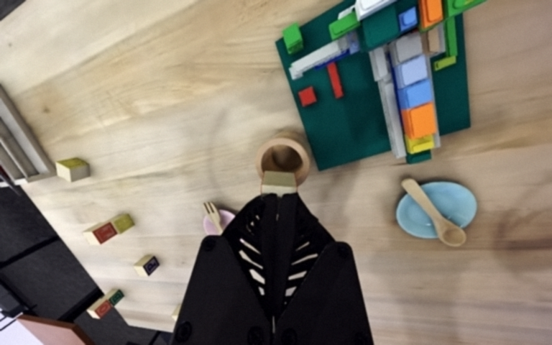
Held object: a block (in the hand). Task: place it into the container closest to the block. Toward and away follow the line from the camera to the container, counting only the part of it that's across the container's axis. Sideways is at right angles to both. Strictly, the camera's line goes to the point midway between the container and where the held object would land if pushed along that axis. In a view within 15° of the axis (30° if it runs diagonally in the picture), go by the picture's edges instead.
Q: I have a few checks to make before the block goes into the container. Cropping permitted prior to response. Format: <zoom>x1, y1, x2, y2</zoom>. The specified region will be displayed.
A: <zoom>210, 120, 340, 250</zoom>
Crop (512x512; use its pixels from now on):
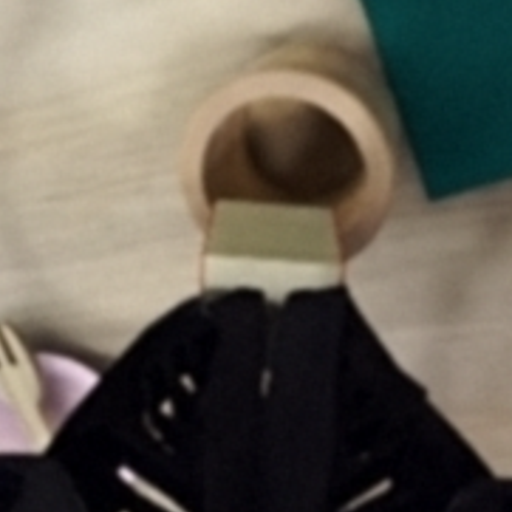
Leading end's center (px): (270, 254)
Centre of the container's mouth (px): (281, 180)
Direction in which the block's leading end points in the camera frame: [0.03, -0.42, 0.91]
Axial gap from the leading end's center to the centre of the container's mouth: 12.2 mm
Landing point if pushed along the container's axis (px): (279, 235)
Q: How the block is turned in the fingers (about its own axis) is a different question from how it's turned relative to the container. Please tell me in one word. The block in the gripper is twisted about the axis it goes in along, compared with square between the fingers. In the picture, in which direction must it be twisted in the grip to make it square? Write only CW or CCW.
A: CCW
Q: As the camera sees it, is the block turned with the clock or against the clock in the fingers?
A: with
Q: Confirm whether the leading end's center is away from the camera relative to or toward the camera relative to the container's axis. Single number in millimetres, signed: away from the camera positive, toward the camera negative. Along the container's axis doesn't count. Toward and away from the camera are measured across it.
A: 14.9
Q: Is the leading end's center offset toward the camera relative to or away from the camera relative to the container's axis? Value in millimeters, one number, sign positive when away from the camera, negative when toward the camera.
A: 14.9
